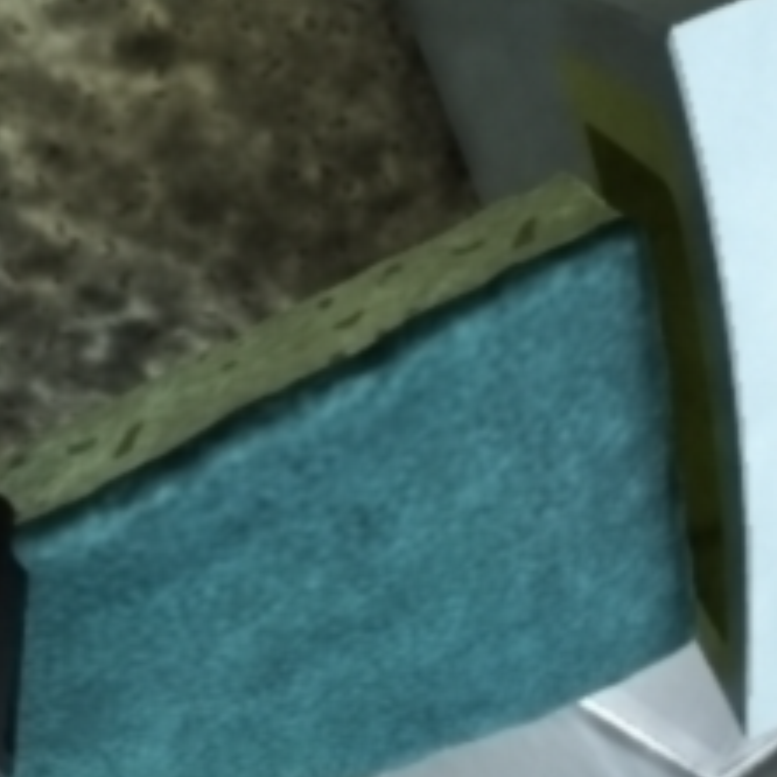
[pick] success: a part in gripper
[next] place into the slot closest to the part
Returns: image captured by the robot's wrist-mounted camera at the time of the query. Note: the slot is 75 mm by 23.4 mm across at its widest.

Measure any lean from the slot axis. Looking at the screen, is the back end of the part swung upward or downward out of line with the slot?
downward

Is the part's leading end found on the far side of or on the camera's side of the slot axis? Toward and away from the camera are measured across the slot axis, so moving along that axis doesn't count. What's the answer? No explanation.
far side

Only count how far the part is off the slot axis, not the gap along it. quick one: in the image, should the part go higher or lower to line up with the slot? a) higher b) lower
a

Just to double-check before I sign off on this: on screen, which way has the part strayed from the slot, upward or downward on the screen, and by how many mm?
Downward, 0.8 mm

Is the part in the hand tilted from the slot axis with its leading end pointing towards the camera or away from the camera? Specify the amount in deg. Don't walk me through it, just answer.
away, 2°

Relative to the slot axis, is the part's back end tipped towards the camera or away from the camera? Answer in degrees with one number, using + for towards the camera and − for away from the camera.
2
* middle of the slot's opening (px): (675, 410)
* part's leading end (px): (658, 424)
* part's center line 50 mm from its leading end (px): (320, 589)
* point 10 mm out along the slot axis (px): (608, 440)
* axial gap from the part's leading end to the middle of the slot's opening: 2.0 mm
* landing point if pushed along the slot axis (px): (671, 418)
